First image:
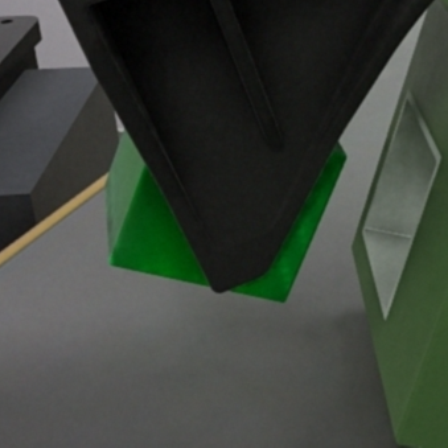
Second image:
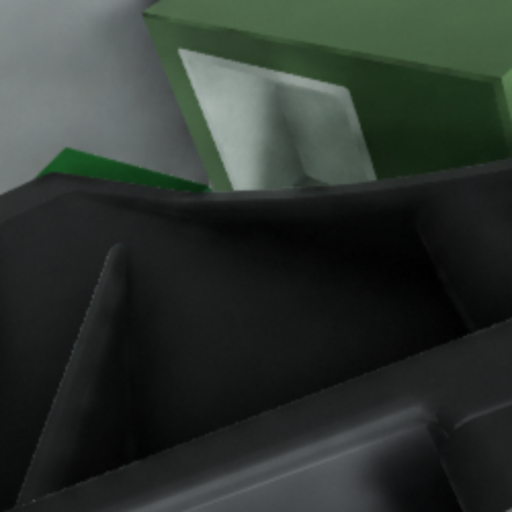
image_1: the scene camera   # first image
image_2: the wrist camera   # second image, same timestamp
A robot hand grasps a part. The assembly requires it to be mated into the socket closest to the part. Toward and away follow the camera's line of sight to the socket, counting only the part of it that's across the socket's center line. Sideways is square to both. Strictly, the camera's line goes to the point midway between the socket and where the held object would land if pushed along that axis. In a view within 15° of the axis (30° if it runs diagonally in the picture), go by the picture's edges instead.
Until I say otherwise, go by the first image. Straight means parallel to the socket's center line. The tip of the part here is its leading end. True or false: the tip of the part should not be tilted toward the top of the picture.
False
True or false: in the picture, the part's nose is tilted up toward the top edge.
False
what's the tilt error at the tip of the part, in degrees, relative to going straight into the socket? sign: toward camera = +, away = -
-9°
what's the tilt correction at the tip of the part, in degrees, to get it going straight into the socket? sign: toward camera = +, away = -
+9°
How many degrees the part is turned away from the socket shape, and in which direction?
2° counterclockwise
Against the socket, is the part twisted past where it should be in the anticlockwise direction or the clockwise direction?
anticlockwise
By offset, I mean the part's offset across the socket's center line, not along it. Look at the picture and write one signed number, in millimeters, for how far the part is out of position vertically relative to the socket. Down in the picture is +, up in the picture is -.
+3.5 mm
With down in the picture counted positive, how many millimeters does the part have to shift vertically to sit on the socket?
-3.5 mm
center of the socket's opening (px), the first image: [397, 198]
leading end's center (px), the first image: [299, 193]
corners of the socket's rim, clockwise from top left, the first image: [407, 97], [436, 161], [386, 310], [364, 229]
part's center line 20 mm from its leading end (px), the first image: [217, 171]
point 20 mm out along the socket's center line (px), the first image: [316, 181]
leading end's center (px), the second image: [183, 246]
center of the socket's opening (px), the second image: [289, 169]
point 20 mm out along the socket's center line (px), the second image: [208, 237]
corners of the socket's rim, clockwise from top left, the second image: [186, 58], [341, 96], [405, 295], [251, 221]
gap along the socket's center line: 23.3 mm
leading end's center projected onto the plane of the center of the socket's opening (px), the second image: [277, 168]
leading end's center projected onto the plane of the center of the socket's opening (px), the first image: [393, 212]
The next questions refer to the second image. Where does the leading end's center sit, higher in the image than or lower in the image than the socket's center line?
higher
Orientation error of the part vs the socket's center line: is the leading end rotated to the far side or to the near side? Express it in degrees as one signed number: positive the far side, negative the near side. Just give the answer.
1
